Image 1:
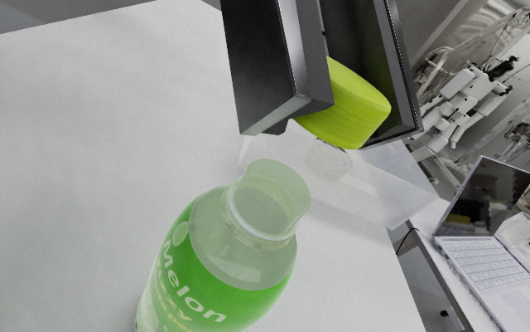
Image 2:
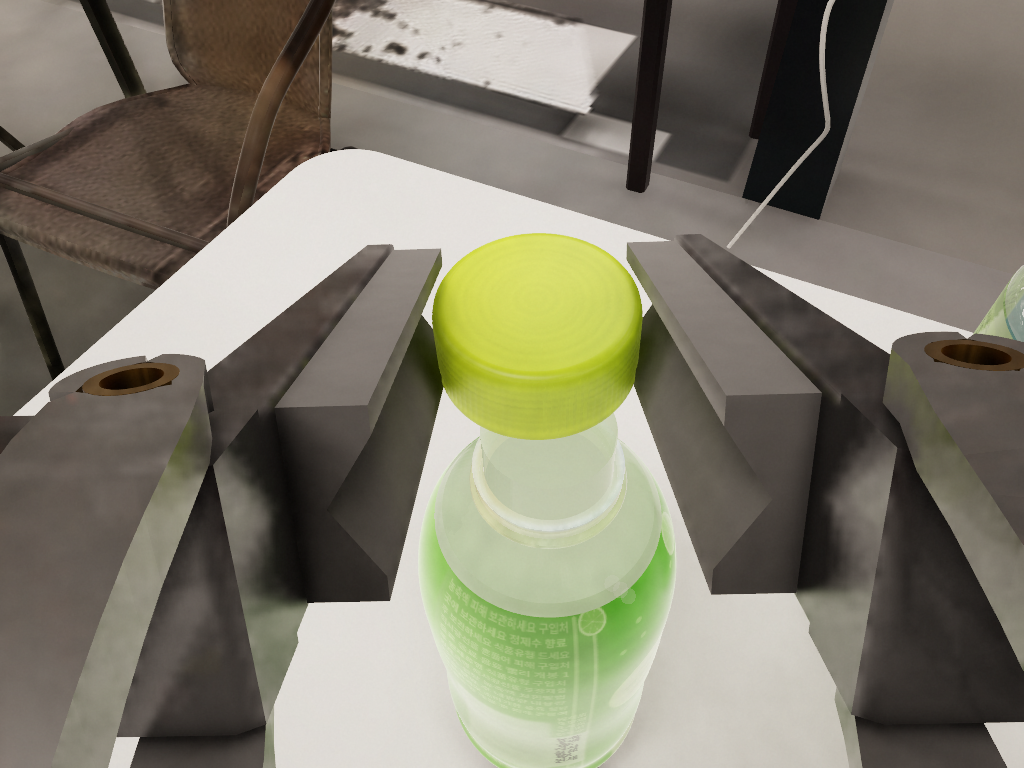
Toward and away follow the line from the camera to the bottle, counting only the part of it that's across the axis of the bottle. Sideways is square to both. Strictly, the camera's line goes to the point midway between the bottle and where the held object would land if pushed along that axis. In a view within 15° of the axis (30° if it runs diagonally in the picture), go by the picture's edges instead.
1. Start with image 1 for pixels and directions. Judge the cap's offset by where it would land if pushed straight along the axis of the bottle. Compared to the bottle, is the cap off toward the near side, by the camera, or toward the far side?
Toward the far side, 5.0 mm.

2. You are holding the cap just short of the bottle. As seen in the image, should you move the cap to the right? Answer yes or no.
Yes

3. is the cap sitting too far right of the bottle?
no
